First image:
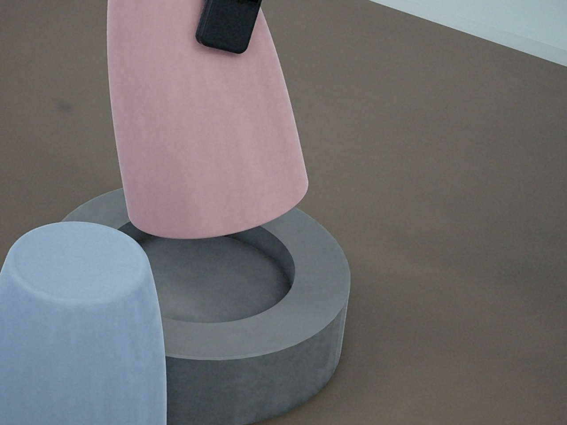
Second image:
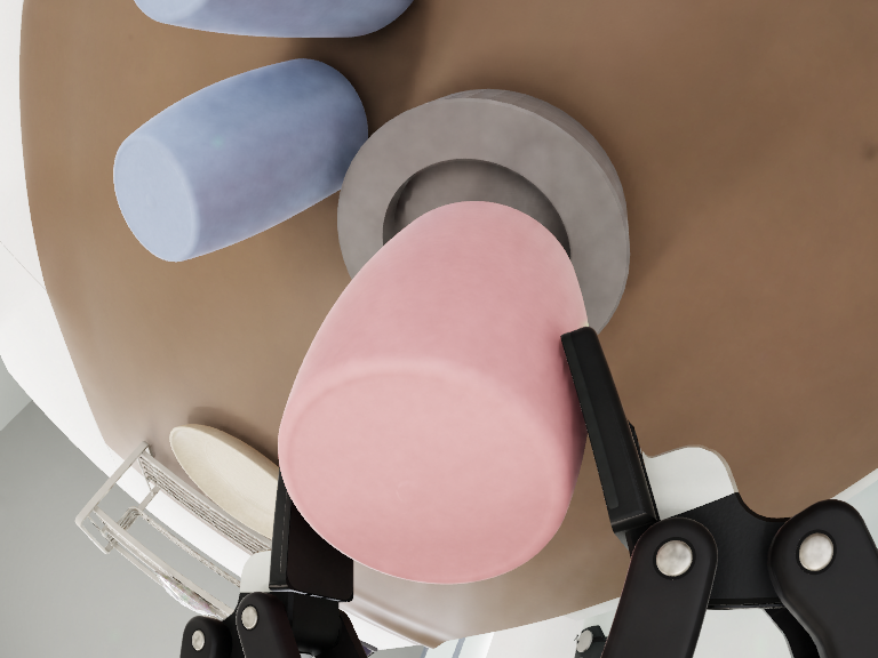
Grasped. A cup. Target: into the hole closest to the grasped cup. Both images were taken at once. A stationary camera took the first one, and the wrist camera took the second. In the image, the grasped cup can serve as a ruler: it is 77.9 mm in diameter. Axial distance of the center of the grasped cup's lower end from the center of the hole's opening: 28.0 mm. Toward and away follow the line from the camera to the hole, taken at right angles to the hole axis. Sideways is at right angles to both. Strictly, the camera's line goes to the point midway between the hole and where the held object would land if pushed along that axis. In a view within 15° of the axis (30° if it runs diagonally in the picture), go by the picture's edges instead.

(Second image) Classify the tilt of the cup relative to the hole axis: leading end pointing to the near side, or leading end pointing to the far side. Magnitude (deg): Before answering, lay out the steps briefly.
Leading end at (475, 304)
50 mm back along its center line: (458, 361)
If it were straight, that would be at (429, 394)
The difference has a component of 36.7 px to the near side
At about 2.44 px/mm, that's 36.7 / 2.44 = 15.0 mm
Its tail end leans asin(15.0 / 50) = 17° that way, so its leading end points to the far side
Final answer: 17 degrees to the far side
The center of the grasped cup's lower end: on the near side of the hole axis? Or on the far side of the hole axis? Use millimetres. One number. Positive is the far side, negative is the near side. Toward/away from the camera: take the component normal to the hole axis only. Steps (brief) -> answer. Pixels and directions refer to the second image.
The second image: leading end at (475, 304), hole at (471, 254)
The first image: leading end at (218, 198), hole at (198, 263)
Let g be the gap along the axis, d the offset away from the second image's camera, and s the offset to the right in the second image
s ≈ 11.3 mm
In the second image it looks 15.1 mm out along the axis: 0.51 g + 0.86 d - 0.05 s = 15.1
In the first image it looks 28.5 mm out along the axis: 0.81 g - 0.24 d + 0.53 s = 28.5
Solving: g = 28.2 mm, d = 1.5 mm
Final answer: 1.5
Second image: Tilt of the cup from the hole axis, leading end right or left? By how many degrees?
2 degrees left
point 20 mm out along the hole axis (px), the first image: (201, 225)
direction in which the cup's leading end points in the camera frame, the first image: [0.16, 0.90, 0.41]
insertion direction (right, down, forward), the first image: [-0.10, 0.82, 0.56]
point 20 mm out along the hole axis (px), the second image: (457, 276)
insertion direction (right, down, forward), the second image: [0.33, -0.57, 0.75]
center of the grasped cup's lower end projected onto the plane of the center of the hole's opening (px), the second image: (493, 270)
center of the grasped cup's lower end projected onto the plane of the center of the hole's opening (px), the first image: (213, 252)
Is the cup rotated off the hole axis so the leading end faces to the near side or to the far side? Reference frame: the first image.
near side
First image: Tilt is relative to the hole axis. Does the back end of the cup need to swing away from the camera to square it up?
No
